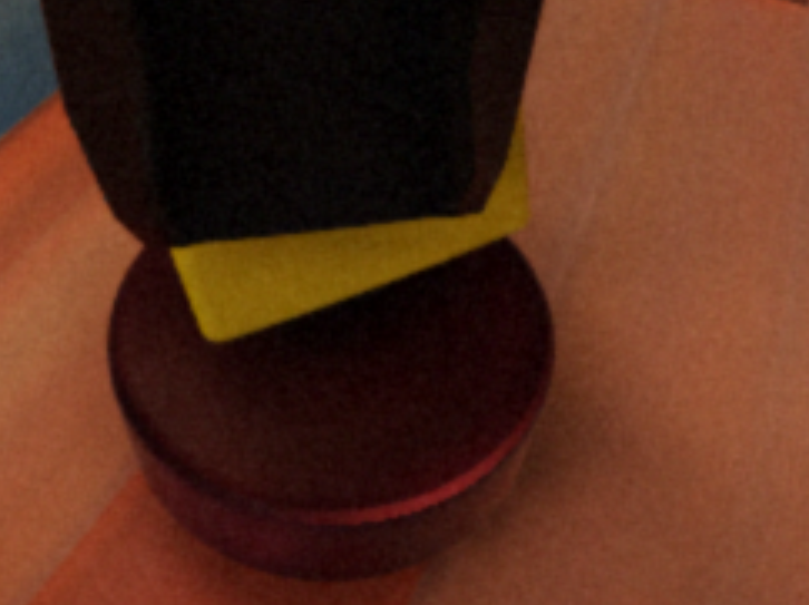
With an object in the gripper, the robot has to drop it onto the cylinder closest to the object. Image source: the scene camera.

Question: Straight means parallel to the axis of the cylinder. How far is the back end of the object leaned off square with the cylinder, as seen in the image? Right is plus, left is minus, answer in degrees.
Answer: -11°
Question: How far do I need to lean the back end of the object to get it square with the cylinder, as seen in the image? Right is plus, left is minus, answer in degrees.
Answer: 11°
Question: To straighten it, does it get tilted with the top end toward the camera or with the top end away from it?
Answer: Top toward
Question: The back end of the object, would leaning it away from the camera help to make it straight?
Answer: No
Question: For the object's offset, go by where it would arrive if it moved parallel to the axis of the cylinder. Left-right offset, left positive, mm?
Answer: 1.0 mm
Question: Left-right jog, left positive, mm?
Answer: -1.0 mm
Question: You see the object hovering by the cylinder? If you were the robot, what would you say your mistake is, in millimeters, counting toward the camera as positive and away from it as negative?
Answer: -8.8 mm
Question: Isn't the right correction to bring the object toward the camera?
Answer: Yes
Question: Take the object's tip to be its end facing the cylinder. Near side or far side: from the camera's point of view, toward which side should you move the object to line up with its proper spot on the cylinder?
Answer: Near side
